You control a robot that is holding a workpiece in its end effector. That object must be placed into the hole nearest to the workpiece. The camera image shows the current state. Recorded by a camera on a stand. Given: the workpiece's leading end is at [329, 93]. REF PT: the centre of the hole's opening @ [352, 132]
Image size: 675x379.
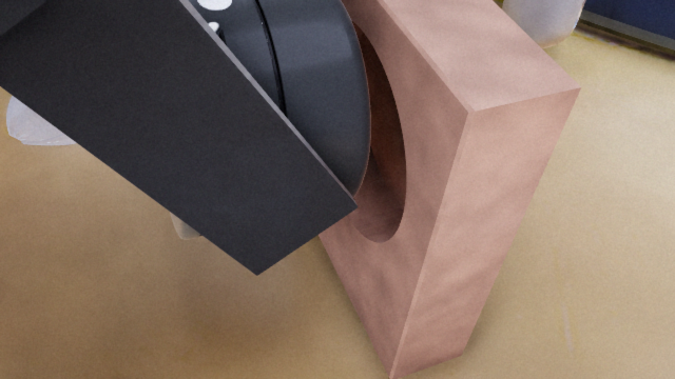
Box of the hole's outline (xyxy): [310, 15, 406, 242]
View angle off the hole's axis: 69°
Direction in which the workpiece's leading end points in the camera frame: [0.93, -0.17, 0.32]
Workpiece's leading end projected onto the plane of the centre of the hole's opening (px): [343, 91]
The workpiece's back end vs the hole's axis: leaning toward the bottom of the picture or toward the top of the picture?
Up
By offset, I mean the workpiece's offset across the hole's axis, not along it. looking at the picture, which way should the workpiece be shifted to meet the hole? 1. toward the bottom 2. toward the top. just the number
1
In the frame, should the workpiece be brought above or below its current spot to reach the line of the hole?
Below
